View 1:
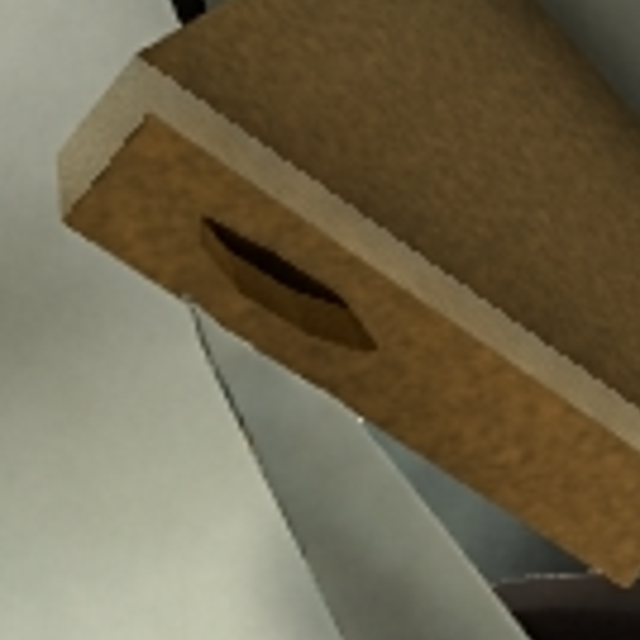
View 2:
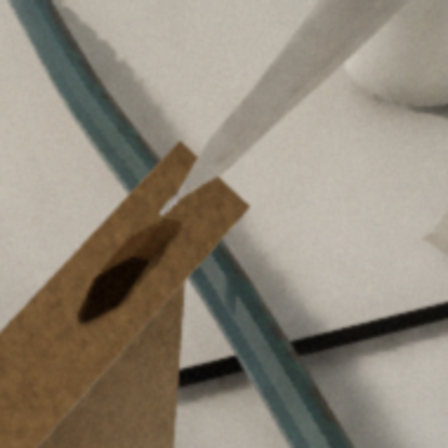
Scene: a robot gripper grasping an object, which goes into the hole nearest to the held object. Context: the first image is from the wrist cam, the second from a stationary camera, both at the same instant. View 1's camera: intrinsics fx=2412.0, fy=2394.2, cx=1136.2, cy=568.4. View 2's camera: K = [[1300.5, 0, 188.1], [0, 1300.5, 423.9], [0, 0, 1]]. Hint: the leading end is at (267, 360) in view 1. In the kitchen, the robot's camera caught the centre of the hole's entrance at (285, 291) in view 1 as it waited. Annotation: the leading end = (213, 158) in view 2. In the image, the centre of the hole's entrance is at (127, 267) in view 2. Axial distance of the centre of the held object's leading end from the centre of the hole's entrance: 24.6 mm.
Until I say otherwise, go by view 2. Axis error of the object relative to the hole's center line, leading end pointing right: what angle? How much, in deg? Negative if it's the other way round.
+3
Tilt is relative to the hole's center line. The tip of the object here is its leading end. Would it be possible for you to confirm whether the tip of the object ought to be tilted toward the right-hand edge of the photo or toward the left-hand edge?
It ought to be tilted toward the left-hand edge.
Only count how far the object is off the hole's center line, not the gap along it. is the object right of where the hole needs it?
yes
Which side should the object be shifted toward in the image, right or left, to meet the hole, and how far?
Left, 2 mm
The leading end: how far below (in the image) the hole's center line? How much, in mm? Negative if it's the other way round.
-3
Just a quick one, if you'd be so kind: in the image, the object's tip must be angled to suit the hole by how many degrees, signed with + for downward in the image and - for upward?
+5°
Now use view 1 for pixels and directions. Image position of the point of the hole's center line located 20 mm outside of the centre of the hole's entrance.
(311, 361)
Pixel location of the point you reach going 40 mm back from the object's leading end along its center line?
(392, 581)
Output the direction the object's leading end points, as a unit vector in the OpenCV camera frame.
[-0.47, -0.41, 0.78]
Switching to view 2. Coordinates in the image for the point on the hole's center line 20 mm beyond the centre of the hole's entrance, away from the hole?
(182, 206)
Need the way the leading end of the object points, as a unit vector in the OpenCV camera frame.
[-0.26, 0.10, 0.96]
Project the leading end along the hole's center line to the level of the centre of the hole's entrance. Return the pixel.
(142, 240)
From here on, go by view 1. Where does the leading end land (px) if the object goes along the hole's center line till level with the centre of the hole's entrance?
(240, 274)
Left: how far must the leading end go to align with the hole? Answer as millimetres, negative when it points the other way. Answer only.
-3
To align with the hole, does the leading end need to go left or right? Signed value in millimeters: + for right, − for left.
+3
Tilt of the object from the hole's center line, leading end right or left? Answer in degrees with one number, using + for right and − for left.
-4
